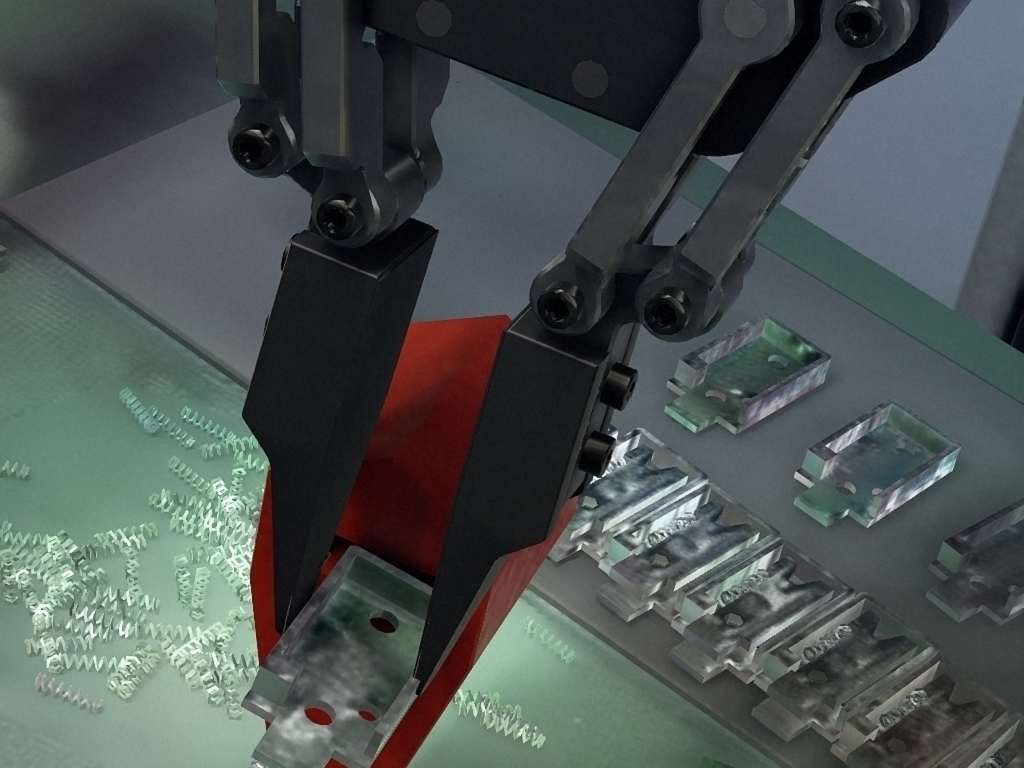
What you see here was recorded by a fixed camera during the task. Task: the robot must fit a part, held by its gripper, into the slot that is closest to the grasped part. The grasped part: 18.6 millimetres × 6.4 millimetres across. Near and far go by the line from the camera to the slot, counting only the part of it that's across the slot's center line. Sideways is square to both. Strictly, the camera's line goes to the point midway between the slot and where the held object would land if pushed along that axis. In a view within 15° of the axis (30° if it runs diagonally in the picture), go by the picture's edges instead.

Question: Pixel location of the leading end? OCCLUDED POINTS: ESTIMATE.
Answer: (403, 590)
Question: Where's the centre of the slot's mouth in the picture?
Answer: (368, 571)
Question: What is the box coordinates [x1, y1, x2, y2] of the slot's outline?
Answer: [301, 523, 437, 619]
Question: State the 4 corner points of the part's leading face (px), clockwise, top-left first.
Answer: (352, 542), (469, 608), (455, 639), (338, 573)
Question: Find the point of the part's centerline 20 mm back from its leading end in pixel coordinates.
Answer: (343, 675)
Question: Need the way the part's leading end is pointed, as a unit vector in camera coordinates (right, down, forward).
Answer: [0.37, -0.50, 0.78]
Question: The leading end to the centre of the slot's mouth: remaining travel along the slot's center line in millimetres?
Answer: 5 mm
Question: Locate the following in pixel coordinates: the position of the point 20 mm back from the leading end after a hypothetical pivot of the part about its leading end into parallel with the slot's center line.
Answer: (342, 675)
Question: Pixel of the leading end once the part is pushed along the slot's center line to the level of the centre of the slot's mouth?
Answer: (417, 572)
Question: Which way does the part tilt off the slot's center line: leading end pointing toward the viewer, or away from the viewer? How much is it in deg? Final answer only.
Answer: 1° away
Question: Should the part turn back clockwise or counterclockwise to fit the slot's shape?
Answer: counterclockwise
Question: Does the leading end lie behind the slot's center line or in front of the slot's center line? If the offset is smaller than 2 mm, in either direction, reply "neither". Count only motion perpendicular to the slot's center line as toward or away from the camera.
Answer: In front
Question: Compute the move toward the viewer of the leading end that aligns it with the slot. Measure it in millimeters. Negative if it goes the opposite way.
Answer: -5
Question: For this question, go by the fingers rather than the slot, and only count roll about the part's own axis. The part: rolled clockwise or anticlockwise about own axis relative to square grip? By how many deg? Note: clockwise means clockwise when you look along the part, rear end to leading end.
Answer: 8° clockwise
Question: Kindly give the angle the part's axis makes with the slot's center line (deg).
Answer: 1
